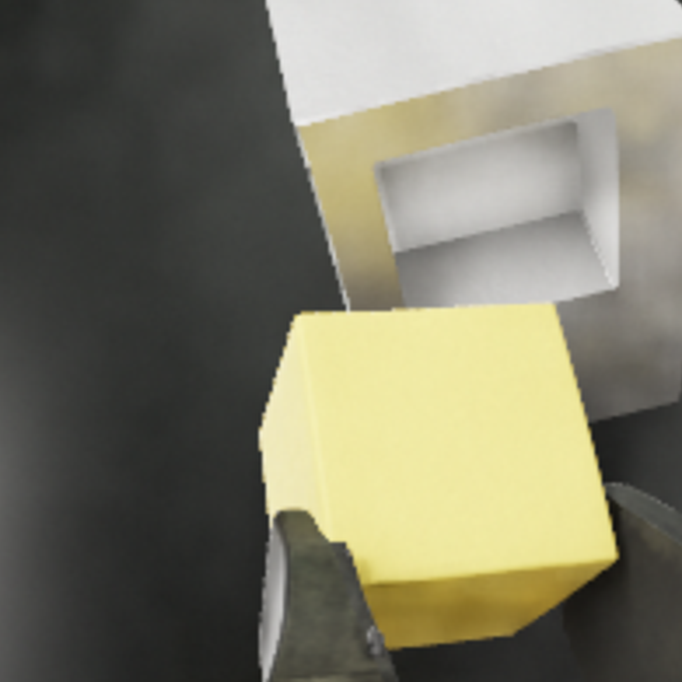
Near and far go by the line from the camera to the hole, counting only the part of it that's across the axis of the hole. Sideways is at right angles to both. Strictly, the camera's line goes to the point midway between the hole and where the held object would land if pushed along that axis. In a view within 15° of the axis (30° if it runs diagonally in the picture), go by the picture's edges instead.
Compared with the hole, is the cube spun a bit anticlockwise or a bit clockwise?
clockwise
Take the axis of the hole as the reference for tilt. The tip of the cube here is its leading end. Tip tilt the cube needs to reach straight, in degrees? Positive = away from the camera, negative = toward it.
+15.4°
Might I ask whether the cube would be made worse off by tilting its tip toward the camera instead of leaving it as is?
Yes
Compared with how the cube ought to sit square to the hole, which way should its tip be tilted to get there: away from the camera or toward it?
Away from the camera
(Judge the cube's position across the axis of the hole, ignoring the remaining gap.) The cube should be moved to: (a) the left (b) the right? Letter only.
b
